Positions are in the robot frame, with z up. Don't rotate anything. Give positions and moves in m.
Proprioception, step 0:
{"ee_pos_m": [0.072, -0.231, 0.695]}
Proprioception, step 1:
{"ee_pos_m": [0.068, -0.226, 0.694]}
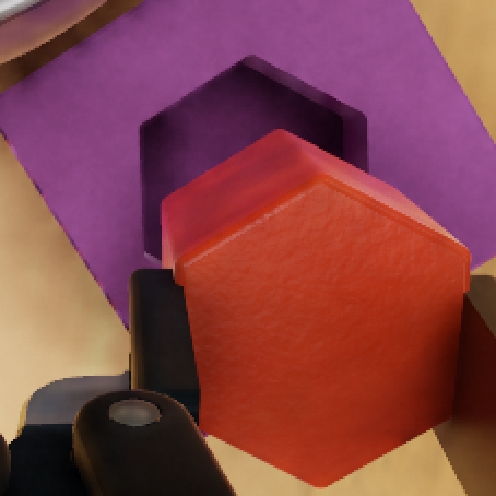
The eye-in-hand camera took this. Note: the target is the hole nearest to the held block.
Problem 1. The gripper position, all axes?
[0.068, -0.226, 0.694]
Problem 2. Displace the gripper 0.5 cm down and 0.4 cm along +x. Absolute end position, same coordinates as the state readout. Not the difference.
[0.072, -0.226, 0.689]
